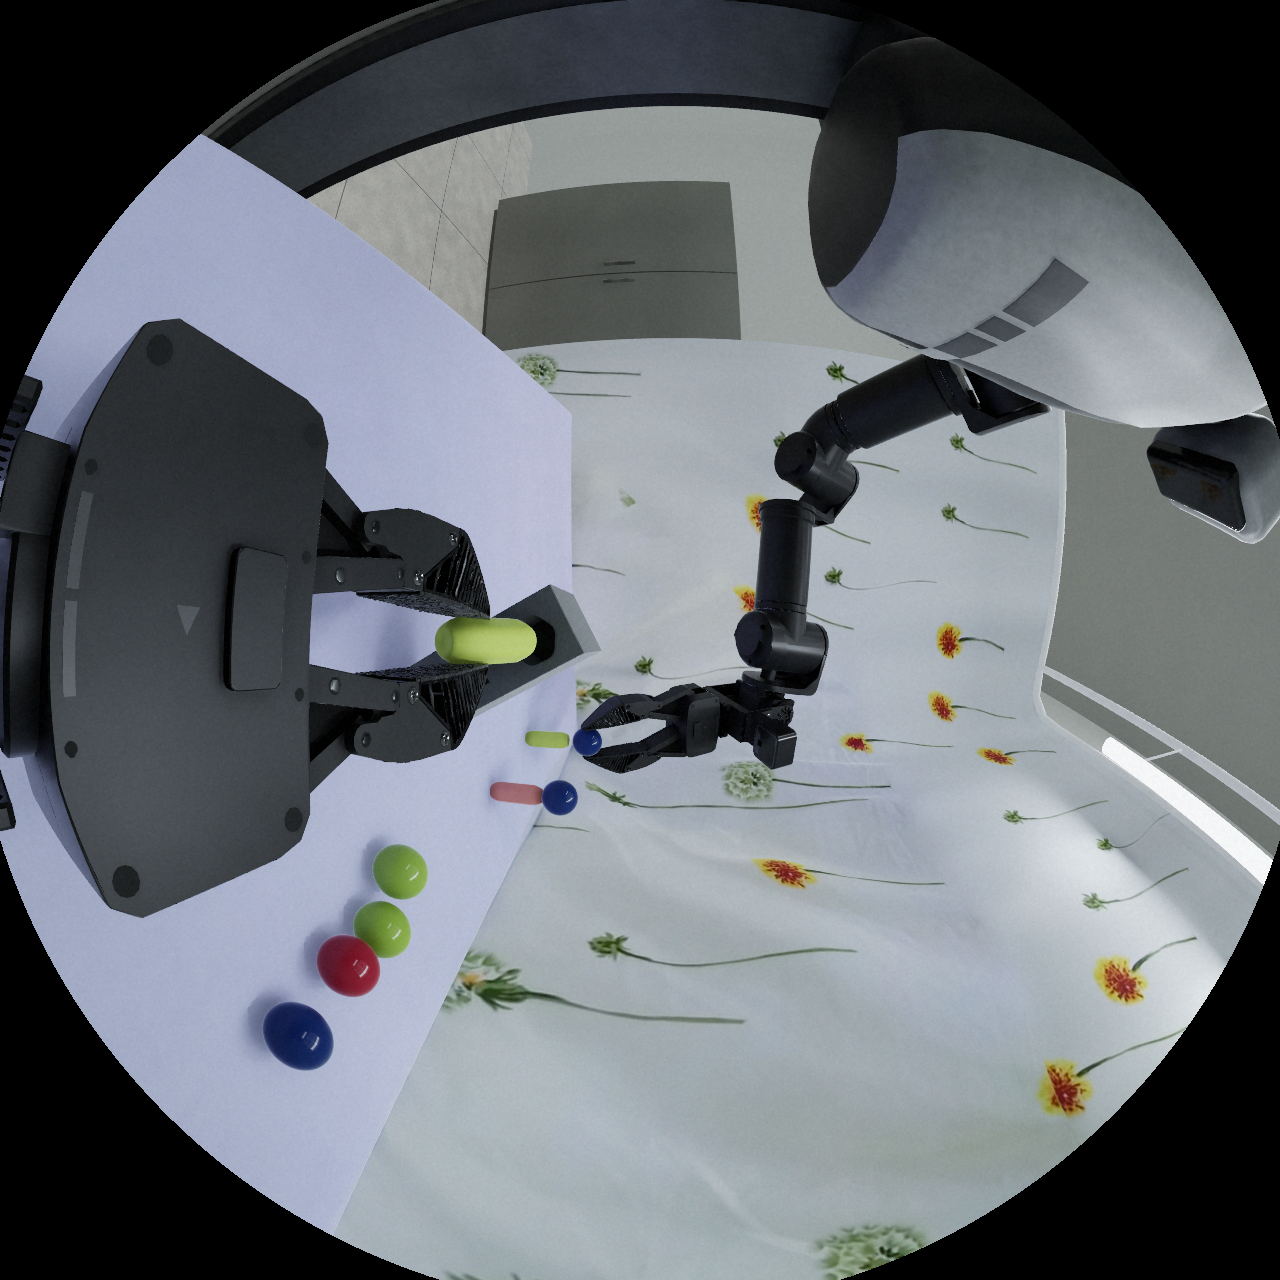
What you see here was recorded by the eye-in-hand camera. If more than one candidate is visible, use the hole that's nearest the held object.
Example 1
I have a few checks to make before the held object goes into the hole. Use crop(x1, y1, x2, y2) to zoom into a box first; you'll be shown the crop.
crop(430, 550, 600, 720)
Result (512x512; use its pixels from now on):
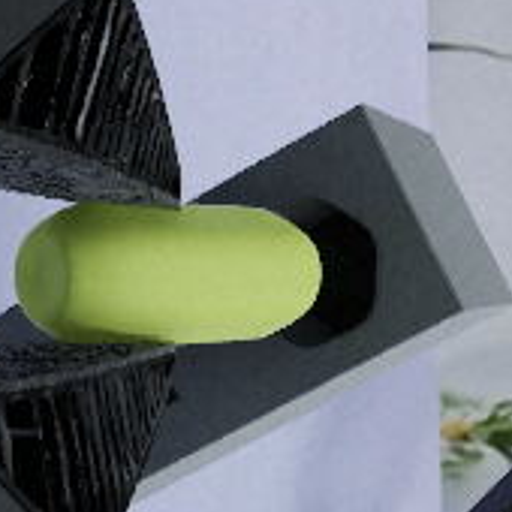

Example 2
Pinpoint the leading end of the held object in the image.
(291, 272)

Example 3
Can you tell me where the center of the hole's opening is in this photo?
(308, 272)

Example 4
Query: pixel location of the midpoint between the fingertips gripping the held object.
(149, 275)

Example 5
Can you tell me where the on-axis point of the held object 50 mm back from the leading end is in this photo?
(53, 275)

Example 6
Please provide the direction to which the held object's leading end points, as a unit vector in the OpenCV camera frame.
[0.46, 0.00, 0.89]

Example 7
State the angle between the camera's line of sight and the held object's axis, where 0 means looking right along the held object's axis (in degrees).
42°

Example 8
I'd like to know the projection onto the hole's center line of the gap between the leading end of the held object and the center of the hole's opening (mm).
9 mm

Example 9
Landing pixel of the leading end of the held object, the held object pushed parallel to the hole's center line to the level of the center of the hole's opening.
(307, 272)

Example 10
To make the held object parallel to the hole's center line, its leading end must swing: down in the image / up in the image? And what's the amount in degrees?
0°

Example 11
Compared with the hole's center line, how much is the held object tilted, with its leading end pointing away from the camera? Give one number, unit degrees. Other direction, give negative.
-23

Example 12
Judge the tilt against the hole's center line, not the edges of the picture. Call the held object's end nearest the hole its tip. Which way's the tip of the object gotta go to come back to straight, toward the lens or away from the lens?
Away

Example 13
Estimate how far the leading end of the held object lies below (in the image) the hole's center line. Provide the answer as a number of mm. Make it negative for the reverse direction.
0

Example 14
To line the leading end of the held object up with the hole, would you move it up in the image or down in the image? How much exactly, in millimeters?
0 mm

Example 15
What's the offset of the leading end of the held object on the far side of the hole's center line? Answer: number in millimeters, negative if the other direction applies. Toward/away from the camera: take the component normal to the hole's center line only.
0
